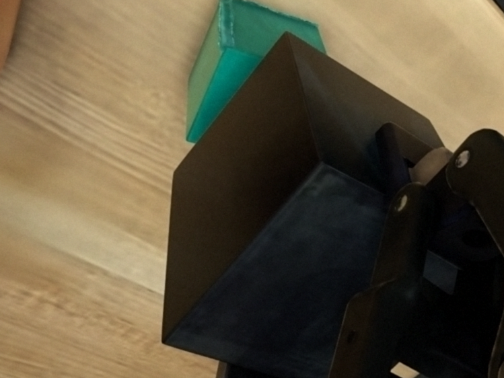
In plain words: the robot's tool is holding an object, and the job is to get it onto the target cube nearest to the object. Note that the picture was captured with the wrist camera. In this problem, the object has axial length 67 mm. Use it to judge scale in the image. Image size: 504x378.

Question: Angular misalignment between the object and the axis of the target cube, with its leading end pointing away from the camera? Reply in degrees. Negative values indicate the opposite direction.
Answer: +1

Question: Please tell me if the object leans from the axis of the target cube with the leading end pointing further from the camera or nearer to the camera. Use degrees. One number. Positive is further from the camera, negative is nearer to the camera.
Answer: +1

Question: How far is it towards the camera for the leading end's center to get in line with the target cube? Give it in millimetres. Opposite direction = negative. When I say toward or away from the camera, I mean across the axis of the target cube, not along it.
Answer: +4.0

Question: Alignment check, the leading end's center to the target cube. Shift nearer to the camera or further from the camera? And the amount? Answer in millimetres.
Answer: 4.0 mm nearer

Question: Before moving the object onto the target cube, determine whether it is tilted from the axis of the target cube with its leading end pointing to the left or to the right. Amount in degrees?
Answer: 0°

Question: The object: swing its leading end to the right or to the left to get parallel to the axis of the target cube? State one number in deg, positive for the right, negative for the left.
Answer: 0

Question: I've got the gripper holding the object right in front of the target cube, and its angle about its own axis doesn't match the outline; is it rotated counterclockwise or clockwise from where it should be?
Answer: It's rotated 14° clockwise from where it should be.

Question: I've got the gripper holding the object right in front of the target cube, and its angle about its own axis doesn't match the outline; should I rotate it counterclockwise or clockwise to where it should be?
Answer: Rotate it 14° counterclockwise.

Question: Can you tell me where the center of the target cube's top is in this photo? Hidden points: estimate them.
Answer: (259, 110)

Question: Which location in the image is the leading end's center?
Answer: (305, 144)

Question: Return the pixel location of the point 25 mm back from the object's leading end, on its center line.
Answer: (316, 191)

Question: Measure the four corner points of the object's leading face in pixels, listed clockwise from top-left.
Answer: (285, 28), (430, 118), (321, 237), (172, 172)

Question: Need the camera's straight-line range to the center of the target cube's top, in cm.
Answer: 22.8 cm

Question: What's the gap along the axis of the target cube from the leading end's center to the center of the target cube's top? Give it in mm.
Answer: 20.7 mm

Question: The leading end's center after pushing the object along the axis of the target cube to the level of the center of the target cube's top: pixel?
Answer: (297, 111)

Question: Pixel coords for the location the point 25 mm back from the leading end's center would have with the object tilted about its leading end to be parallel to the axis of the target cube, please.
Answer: (317, 192)
